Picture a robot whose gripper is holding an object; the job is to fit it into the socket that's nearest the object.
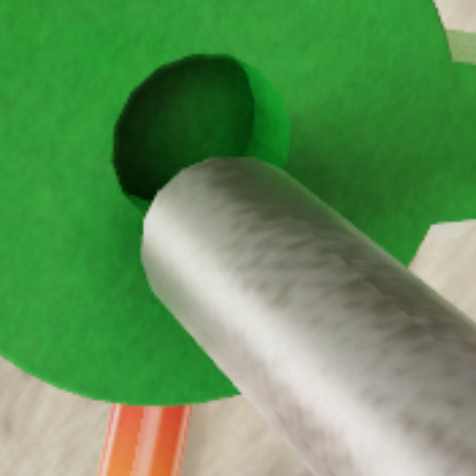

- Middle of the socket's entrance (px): (203, 144)
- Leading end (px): (220, 233)
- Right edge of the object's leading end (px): (298, 218)
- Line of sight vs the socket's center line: 25 degrees
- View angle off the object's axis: 28 degrees
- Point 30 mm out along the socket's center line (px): (292, 216)
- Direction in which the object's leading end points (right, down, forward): [-0.50, -0.32, 0.80]
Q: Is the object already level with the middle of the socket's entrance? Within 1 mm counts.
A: No
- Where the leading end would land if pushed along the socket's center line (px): (204, 218)
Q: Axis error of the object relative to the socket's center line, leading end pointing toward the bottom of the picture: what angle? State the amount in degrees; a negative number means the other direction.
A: -1
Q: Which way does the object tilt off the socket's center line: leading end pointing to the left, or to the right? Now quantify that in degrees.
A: 0 degrees
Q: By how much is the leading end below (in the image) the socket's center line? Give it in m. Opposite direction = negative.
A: 0.010
